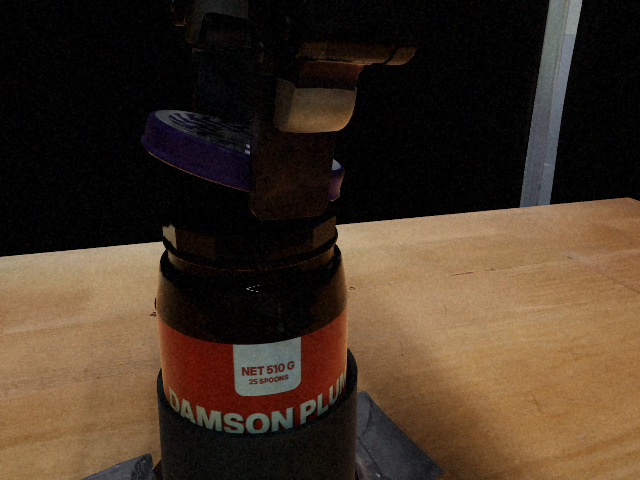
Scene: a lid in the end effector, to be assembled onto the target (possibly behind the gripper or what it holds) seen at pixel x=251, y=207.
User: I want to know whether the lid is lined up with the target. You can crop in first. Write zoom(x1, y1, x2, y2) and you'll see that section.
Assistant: zoom(50, 50, 410, 410)
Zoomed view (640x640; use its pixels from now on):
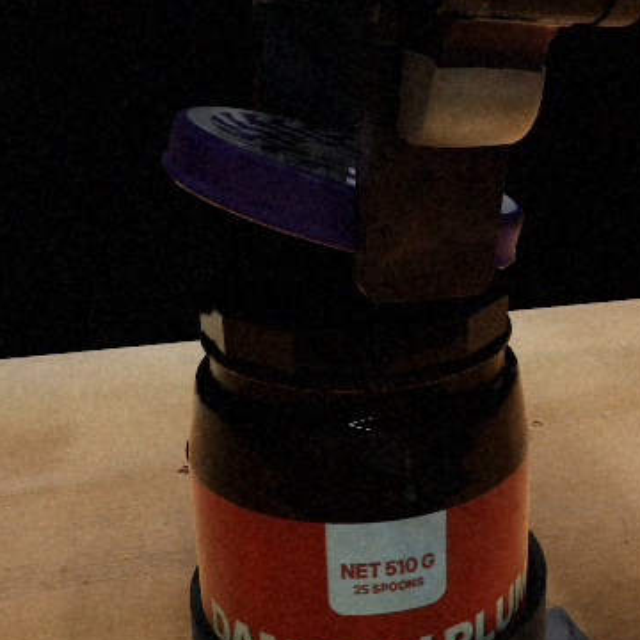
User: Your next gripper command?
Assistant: Swing the lid's upper end 16.4 degrees to the left, pivoting on its bottom. Shift the lid 1.9 mm to the right and 1.7 mm further from the camera. Then push it straight on.
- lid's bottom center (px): (345, 207)
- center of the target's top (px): (357, 279)
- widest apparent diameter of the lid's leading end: 366 px
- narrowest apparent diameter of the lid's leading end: 70 px
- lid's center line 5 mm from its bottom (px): (351, 182)
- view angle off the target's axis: 72.2 degrees
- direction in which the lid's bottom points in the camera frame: [-0.29, 0.91, 0.28]
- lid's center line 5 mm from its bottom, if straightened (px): (344, 181)
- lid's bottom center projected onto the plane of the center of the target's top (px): (348, 282)
